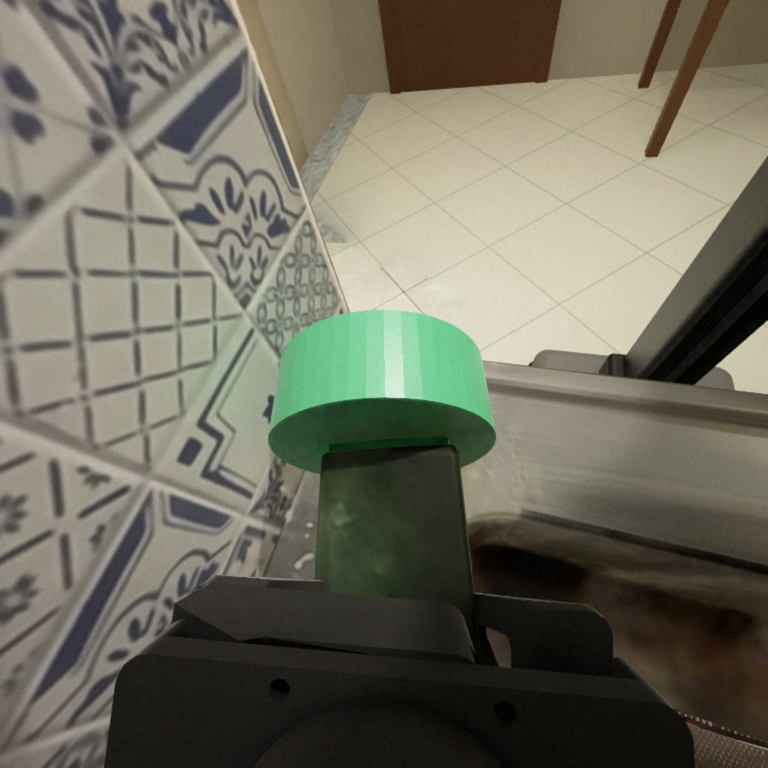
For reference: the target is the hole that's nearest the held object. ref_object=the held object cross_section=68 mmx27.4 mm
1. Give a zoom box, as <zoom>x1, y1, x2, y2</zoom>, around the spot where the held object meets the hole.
<zoom>240, 340, 570, 670</zoom>
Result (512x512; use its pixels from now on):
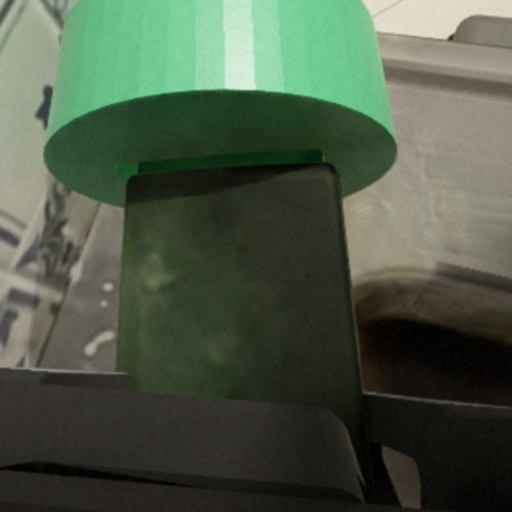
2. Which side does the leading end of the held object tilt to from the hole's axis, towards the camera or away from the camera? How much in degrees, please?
towards, 4.5°
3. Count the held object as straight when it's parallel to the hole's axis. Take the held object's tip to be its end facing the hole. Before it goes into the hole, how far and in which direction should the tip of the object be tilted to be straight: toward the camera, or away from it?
4.5° away from the camera
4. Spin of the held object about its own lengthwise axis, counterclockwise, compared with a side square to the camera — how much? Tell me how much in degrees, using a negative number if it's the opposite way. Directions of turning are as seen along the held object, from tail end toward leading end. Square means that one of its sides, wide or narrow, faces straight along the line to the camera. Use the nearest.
7.8
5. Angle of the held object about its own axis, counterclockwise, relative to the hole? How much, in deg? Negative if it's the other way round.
-0.8
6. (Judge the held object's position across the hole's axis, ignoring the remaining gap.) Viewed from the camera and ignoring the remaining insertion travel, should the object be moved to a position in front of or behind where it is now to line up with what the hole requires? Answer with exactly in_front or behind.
behind
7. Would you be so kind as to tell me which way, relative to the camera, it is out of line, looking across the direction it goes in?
Toward the camera
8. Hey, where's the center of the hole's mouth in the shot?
(221, 171)
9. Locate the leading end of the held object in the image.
(233, 174)
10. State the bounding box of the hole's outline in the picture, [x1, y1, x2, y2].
[107, 146, 325, 192]
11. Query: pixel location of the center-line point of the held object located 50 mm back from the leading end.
(238, 343)
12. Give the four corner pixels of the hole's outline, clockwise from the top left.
(107, 163), (323, 146), (325, 179), (136, 192)
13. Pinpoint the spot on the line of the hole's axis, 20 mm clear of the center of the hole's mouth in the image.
(221, 227)
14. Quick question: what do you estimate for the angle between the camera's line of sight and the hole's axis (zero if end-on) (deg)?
70.1°
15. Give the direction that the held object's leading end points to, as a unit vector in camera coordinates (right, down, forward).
[-0.02, -0.90, 0.44]
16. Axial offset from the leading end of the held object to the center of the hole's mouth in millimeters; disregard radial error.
6.4 mm
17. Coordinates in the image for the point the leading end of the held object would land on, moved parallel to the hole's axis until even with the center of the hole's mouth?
(232, 156)
